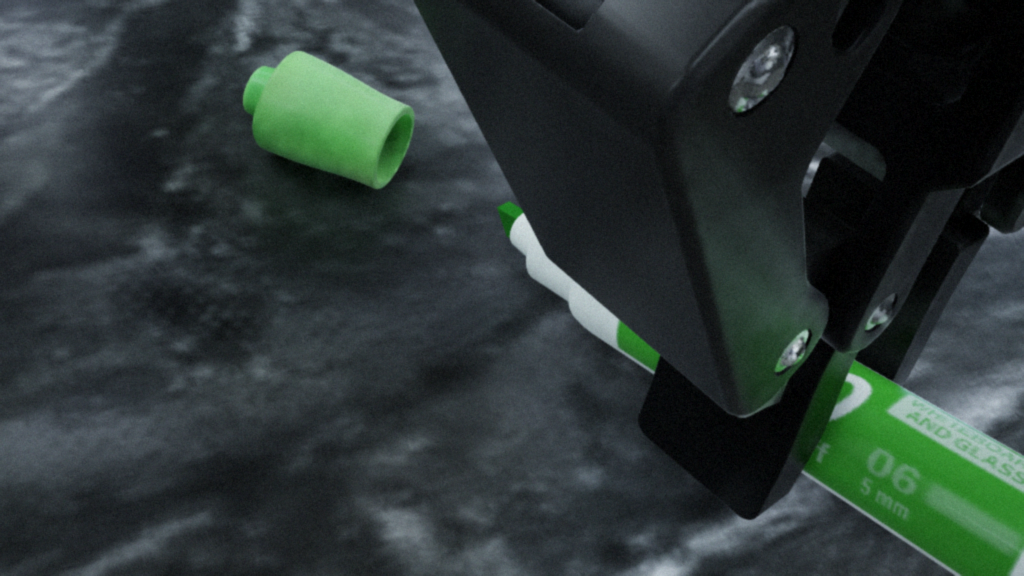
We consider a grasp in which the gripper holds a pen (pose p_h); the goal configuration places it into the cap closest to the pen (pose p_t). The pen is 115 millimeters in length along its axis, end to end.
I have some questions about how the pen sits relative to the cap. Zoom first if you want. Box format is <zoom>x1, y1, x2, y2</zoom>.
<zoom>280, 20, 560, 300</zoom>
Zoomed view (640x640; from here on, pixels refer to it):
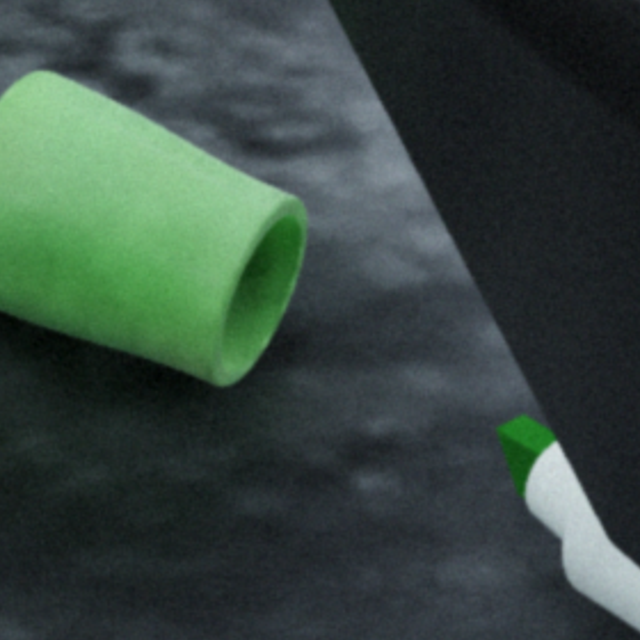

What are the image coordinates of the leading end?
[509, 437]

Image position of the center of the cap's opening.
[261, 293]

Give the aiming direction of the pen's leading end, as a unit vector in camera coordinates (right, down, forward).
[-0.68, -0.45, 0.58]

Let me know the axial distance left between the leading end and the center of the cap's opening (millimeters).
23.2 mm

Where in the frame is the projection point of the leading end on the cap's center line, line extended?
[534, 411]

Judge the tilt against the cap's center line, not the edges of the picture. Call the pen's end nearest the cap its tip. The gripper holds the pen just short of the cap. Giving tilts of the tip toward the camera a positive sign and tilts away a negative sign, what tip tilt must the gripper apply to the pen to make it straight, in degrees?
+26°

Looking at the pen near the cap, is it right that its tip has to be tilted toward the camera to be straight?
Yes

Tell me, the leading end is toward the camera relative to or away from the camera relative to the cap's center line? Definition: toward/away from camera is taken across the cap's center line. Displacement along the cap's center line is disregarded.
toward

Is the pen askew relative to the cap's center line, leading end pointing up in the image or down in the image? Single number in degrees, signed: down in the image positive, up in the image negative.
-6

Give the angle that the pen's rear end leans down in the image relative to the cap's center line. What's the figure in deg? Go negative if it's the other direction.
6
